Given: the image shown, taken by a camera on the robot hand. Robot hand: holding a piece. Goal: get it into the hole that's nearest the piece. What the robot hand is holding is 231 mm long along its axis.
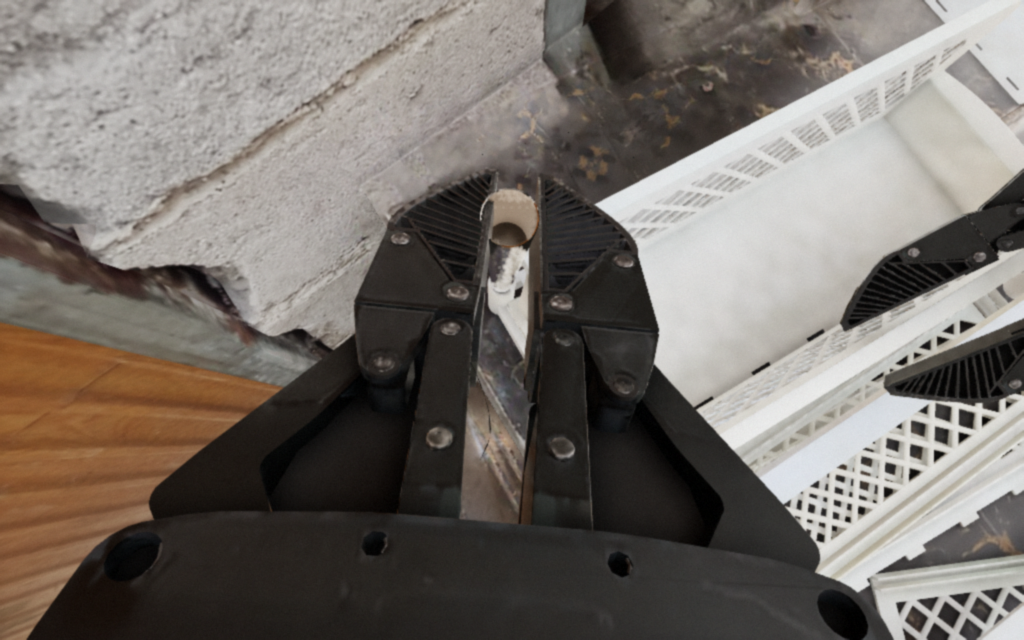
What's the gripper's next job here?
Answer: Swing the piece's back end 14 degrees farther from the camera, pivoting on its bottom. Then guide it straight in.
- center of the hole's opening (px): (501, 283)
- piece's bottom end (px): (501, 281)
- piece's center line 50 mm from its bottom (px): (502, 275)
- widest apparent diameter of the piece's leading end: 22 px
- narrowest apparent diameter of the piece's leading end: 22 px
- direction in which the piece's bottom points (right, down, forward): [-0.03, -0.01, 1.00]
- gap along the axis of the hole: 3.6 mm
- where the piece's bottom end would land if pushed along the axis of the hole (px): (501, 282)
